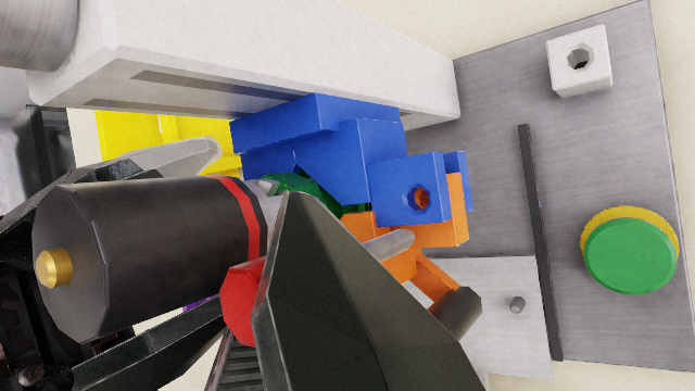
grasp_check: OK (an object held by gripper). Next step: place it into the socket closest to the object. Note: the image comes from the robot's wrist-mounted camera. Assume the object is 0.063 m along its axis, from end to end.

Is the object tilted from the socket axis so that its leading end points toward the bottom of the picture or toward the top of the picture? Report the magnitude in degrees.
Up, 1 degree
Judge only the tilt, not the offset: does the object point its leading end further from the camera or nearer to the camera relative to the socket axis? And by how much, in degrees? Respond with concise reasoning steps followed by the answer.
If it were straight, the object would be seen about 27° from end-on
It's seen about 32° from end-on
Its back end leans 32 - 27 = 5° further from the camera, so its leading end points nearer to the camera
Answer: Nearer, 5 degrees
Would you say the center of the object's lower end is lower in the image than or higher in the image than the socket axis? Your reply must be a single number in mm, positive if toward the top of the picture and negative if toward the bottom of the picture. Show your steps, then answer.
Leading end at [411, 235], socket at [416, 199]
Gap along the axis ≈ 7.5 mm
Pushed straight in, it lands at [421, 231]
Its miss has a component of 31.6 px toward the bottom of the picture
Scale that way ≈ 3.15 px/mm
Offset = 31.6 / 3.15 = 10.0 mm
Answer: -10.0
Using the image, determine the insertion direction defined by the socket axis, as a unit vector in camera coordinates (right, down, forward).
[0.56, -0.10, 0.82]
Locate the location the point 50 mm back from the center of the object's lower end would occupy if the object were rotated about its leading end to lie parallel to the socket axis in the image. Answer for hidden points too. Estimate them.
[305, 280]
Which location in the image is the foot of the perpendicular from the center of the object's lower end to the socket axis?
[406, 202]
